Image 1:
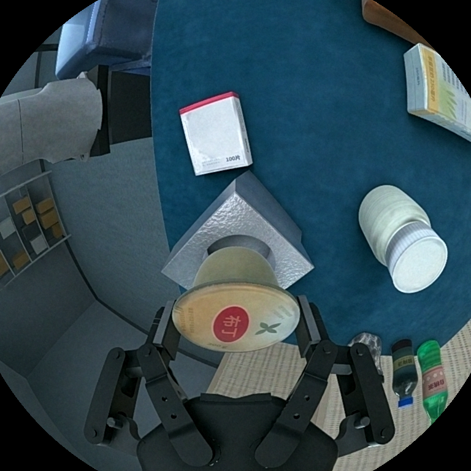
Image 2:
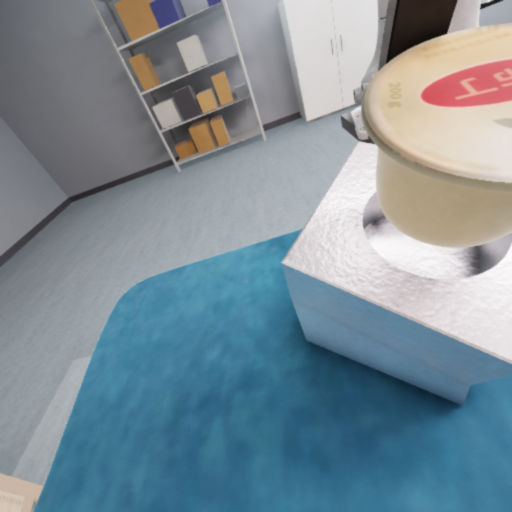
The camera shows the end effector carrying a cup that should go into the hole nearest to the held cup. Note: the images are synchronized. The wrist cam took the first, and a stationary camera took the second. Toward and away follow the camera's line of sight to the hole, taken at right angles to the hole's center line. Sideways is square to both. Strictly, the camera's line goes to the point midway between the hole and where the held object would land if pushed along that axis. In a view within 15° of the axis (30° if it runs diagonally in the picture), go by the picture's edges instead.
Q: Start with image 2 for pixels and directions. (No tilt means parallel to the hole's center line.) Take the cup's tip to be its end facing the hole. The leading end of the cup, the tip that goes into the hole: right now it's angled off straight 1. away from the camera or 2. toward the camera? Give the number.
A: 1

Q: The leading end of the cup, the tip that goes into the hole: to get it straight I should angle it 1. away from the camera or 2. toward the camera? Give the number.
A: 2

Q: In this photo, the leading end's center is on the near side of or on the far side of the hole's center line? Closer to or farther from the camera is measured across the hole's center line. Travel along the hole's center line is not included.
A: Far side
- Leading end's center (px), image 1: (235, 273)
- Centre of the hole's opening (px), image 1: (238, 267)
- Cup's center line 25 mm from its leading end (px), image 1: (235, 297)
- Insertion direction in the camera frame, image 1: [0.00, -0.47, 0.88]
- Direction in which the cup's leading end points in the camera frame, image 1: [-0.01, -0.50, 0.87]
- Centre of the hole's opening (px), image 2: (431, 221)
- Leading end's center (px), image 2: (442, 199)
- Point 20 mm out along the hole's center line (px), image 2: (447, 192)
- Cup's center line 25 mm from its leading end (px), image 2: (465, 155)
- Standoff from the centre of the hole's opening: 11.5 mm
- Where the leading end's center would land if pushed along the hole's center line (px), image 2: (433, 215)
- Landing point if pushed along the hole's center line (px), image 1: (235, 264)
